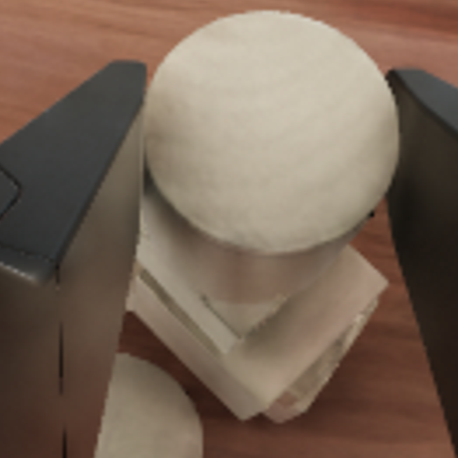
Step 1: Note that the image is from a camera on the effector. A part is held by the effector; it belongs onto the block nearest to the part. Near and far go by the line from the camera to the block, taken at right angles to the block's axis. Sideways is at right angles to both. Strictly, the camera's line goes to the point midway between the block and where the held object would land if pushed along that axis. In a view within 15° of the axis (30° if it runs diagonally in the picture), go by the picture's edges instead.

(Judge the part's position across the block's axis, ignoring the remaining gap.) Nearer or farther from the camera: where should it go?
farther
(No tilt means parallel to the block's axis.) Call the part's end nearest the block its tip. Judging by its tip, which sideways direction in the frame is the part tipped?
Right
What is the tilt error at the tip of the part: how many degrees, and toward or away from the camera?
2° away from the camera
